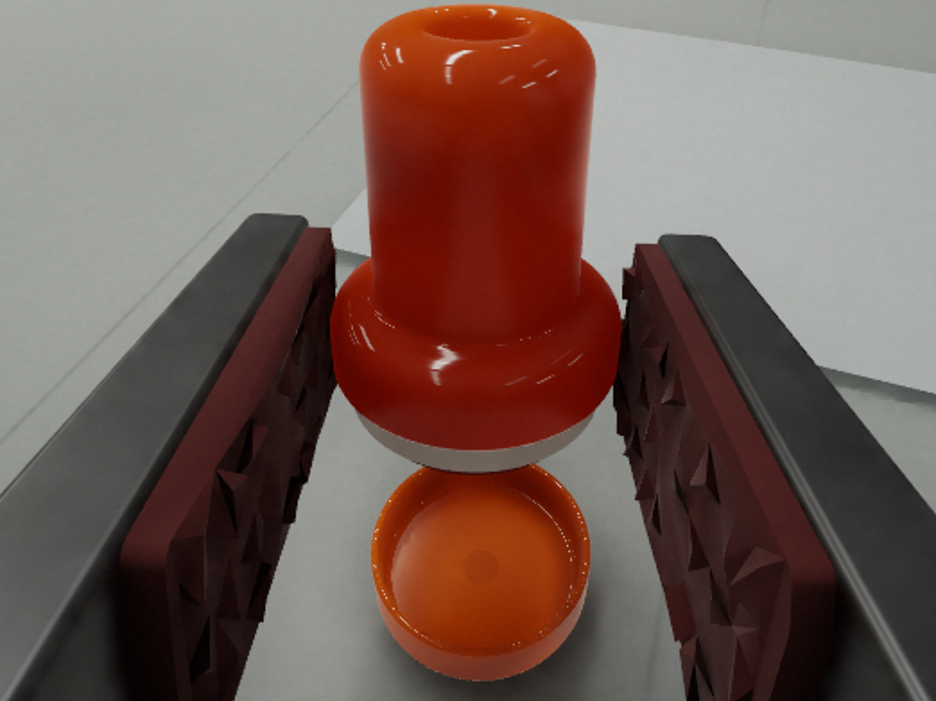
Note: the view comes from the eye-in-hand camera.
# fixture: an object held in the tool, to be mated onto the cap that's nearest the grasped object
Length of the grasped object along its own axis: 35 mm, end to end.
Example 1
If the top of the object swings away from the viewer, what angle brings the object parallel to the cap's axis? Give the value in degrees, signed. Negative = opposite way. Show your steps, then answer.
If it were straight, the object would be seen about 39° from end-on
It's seen about 49° from end-on
Its top leans 49 - 39 = 10° away from the viewer, so its lower end points toward the viewer
Answer: -10

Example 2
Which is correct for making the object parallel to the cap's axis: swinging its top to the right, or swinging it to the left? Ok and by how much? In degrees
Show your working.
Lower end at [475, 397]
30 mm back along its center line: [477, 93]
If it were straight, that would be at [472, 124]
The difference has a component of 5.9 px to the right
At about 13.55 px/mm, that's 5.9 / 13.55 = 0.4 mm
Its top leans asin(0.4 / 30) = 1° that way, so its lower end points to the left
Answer: left, 1°
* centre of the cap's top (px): [480, 541]
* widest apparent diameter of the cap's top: 222 px
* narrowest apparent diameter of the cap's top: 205 px
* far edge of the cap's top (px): [479, 448]
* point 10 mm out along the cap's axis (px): [480, 491]
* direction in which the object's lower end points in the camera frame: [-0.01, 0.87, 0.50]
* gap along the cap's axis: 25.2 mm
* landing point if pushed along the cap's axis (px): [477, 538]
